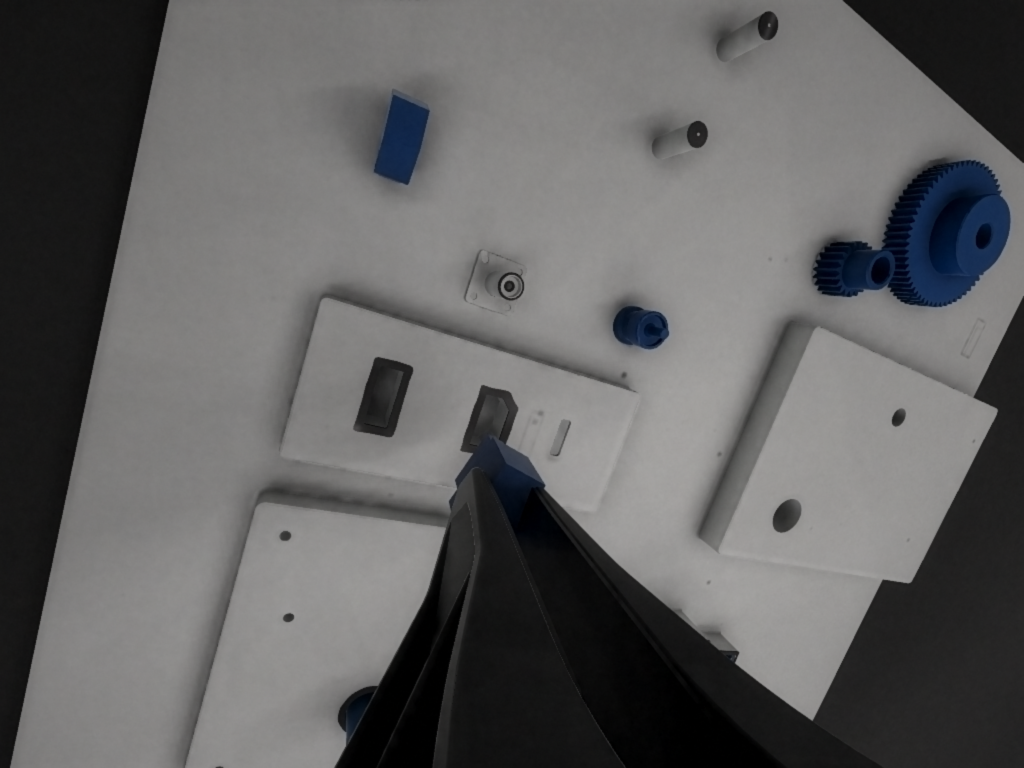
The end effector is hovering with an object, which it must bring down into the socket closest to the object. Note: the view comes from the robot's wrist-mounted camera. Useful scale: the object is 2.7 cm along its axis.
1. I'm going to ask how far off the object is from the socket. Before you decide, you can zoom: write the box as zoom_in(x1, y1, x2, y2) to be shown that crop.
zoom_in(380, 320, 550, 490)
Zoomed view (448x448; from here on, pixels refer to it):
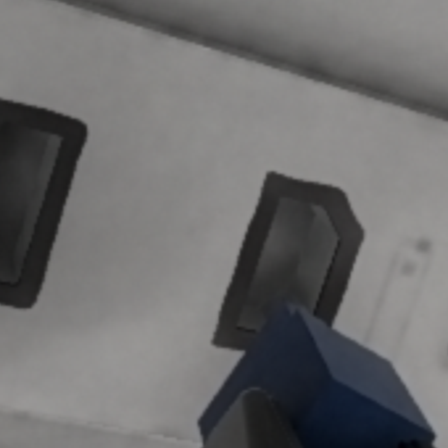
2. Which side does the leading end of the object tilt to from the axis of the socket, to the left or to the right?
right
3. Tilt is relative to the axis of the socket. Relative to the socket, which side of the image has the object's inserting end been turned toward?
Right
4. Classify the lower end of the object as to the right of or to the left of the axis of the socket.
left
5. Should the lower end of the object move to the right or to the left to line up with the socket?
right
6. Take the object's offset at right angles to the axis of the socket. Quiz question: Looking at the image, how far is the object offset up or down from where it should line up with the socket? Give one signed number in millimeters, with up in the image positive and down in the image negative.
-3.2 mm
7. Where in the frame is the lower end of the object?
(268, 376)
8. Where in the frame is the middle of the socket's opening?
(293, 271)
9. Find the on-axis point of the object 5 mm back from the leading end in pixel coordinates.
(276, 395)
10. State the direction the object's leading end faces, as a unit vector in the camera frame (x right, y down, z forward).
[-0.23, -0.26, 0.94]
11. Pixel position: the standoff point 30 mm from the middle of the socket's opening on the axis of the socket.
(371, 361)
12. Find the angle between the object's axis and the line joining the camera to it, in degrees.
27°
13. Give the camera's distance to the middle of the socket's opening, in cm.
16.0 cm
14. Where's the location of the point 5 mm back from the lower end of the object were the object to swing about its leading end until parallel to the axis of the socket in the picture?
(280, 394)
